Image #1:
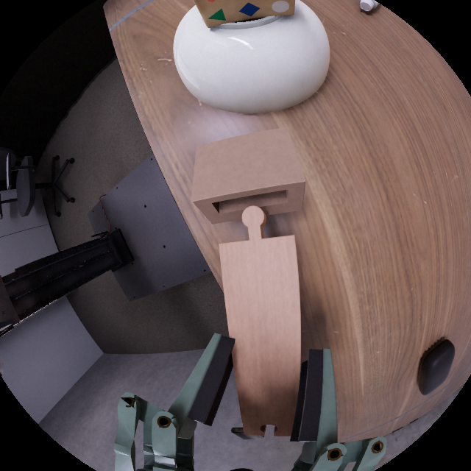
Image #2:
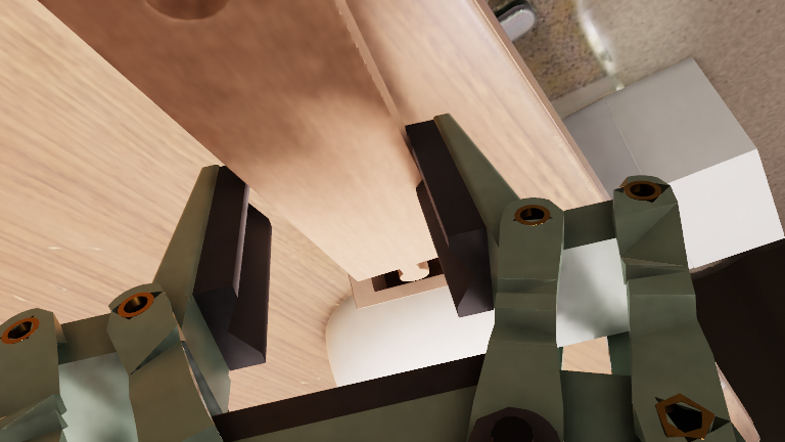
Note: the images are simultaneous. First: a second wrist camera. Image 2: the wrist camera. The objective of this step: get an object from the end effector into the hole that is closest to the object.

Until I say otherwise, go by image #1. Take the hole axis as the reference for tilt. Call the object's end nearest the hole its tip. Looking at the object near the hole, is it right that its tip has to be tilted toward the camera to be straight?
No

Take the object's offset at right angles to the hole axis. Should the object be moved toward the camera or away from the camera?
away from the camera

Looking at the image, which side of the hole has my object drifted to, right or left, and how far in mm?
Right, 0.9 mm

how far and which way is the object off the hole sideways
0.9 mm right
